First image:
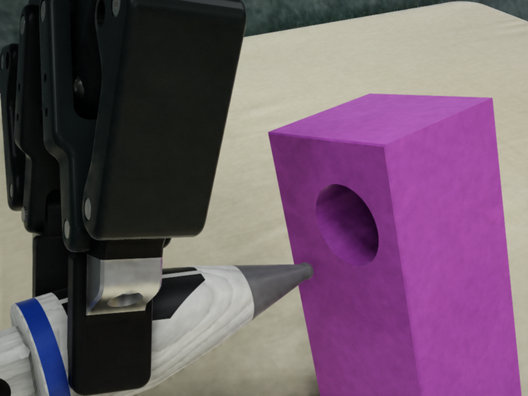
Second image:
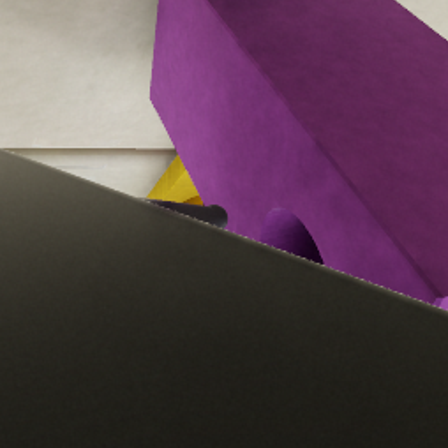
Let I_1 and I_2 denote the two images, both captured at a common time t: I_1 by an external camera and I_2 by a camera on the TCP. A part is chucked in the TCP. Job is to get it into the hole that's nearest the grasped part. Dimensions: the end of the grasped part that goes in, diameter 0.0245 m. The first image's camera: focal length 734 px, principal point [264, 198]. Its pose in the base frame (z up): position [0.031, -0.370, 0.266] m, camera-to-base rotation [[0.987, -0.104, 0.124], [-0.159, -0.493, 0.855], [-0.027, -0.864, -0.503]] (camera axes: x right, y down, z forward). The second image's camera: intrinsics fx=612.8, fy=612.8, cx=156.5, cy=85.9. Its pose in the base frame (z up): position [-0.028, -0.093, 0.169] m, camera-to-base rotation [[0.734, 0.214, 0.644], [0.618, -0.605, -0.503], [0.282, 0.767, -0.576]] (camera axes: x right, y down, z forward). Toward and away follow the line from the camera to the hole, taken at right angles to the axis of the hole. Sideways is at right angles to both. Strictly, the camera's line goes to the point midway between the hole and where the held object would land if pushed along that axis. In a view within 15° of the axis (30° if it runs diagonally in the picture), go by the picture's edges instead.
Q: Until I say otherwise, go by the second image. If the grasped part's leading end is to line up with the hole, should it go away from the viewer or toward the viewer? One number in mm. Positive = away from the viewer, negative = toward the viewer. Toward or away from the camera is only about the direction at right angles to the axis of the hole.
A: -1.0
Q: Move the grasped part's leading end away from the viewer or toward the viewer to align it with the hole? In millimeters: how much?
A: toward, 1.0 mm
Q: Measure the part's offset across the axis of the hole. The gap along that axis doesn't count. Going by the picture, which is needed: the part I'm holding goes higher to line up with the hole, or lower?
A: lower
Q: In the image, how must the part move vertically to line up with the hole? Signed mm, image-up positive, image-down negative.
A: -15.4 mm
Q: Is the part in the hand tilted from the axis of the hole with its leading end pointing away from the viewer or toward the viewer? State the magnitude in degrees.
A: away, 9°
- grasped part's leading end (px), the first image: [312, 268]
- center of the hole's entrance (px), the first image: [345, 225]
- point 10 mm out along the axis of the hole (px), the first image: [324, 236]
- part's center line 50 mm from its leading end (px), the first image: [180, 313]
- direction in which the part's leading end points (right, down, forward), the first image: [0.85, -0.24, 0.47]
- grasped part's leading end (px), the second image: [226, 216]
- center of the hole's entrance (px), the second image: [292, 276]
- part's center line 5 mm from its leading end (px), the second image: [206, 219]
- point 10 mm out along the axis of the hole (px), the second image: [251, 286]
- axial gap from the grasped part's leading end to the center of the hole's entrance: 11.4 mm
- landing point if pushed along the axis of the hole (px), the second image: [272, 206]
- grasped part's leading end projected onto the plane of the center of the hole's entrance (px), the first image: [335, 256]
